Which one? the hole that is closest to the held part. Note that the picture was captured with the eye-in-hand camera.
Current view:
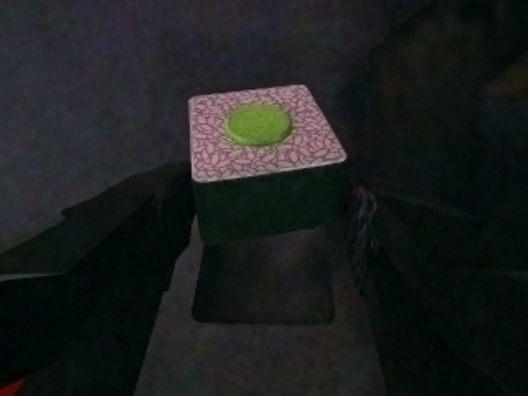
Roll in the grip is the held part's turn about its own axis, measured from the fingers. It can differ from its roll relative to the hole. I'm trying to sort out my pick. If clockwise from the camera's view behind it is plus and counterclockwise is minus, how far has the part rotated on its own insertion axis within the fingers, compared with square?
-12.3°

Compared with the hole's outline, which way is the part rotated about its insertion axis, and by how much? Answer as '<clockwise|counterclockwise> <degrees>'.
counterclockwise 12.9

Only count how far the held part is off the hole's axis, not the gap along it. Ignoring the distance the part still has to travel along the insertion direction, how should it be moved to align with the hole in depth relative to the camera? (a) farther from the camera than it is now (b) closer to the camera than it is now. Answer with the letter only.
b

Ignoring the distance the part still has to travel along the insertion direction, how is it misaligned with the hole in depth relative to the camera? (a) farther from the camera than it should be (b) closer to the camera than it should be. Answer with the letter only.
a
